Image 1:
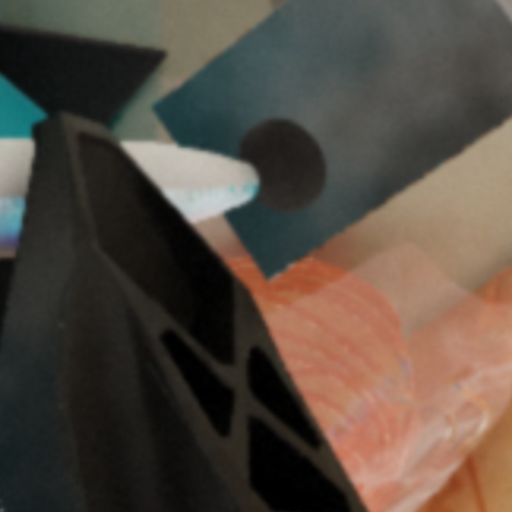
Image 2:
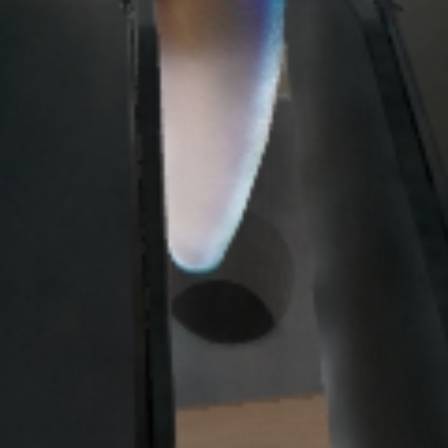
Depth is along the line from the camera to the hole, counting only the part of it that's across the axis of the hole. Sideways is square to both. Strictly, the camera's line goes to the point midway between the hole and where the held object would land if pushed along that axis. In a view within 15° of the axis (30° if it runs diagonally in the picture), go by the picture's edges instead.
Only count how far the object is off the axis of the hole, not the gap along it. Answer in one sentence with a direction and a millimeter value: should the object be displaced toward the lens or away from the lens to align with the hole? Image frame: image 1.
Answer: It should be displaced 2 mm toward the lens.
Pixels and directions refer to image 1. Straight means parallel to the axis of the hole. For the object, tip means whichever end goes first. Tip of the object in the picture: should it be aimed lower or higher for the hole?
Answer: higher
